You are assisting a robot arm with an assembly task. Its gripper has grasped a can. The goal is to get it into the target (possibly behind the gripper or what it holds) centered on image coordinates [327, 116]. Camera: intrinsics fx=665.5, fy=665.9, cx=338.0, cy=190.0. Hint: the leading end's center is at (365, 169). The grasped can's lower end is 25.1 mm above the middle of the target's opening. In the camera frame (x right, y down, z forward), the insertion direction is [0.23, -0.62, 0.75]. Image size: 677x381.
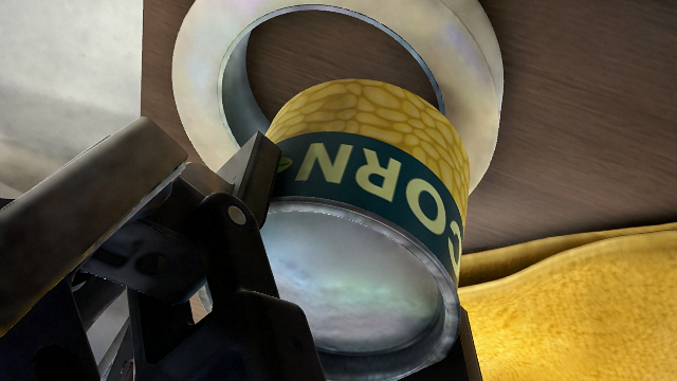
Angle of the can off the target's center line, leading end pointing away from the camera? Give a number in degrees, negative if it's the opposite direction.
+0.4
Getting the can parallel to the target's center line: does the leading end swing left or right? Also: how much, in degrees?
Right, 0.9°
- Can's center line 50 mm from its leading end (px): (327, 288)
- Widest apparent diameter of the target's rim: 226 px
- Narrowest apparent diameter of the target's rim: 183 px
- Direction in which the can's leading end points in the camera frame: [0.22, -0.62, 0.75]
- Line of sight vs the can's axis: 38.7°
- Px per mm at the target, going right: 2.9
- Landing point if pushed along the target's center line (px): (380, 124)
